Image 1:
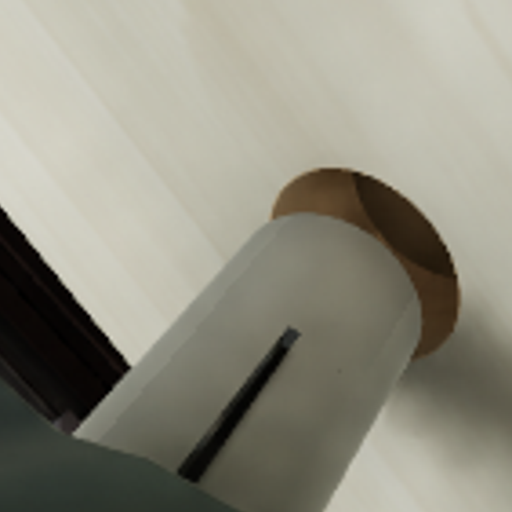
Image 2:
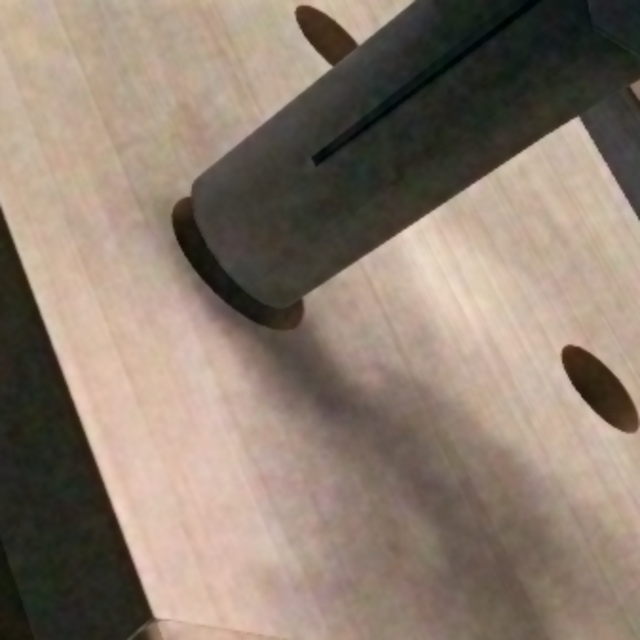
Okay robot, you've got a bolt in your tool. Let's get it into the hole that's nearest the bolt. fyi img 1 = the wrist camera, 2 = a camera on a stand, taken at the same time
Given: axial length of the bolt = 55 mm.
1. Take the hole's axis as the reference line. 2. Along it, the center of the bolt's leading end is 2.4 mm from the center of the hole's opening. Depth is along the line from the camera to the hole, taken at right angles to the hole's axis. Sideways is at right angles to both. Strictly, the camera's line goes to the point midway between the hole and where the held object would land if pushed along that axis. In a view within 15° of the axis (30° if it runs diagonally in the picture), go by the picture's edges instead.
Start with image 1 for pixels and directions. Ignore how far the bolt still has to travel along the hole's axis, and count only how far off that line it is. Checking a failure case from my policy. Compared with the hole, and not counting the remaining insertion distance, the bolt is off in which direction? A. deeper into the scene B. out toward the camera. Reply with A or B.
A
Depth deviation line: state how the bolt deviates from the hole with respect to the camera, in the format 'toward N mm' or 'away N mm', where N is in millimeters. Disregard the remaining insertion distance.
away 2 mm
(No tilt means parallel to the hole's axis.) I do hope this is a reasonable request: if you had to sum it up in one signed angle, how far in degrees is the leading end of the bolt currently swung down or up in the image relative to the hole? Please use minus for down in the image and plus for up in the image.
+6°
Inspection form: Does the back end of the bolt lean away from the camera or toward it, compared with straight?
The back end leans 6° toward the camera.
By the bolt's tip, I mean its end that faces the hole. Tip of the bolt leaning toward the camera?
No
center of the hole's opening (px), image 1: [362, 268]
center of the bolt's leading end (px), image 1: [331, 297]
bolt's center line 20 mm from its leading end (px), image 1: [207, 470]
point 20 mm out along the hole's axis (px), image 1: [204, 427]
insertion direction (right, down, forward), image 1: [0.45, -0.58, 0.68]
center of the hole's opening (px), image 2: [239, 262]
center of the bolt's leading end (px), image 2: [241, 243]
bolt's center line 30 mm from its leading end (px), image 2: [507, 47]
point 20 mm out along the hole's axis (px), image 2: [386, 115]
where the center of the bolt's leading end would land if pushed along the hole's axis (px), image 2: [225, 259]
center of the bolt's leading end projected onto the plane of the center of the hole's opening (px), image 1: [347, 281]
